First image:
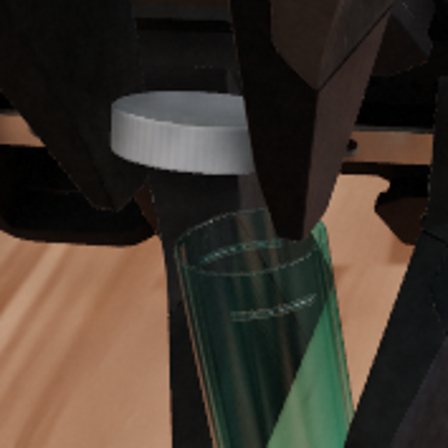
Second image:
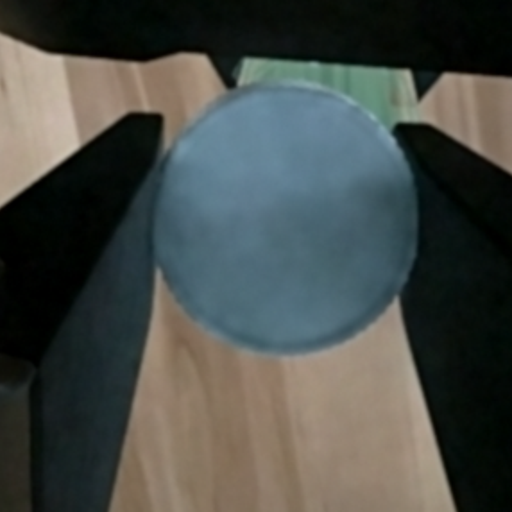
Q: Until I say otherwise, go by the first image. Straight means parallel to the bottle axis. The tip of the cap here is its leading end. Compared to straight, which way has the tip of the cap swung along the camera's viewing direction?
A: Toward the camera
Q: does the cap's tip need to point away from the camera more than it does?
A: yes
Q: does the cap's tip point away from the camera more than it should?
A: no
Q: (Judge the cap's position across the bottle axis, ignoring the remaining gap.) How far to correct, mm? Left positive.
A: -4 mm
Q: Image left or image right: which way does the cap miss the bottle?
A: Image left
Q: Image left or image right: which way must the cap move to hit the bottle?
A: Image right
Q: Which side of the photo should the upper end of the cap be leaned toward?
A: The left.
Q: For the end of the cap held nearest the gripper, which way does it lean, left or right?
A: right
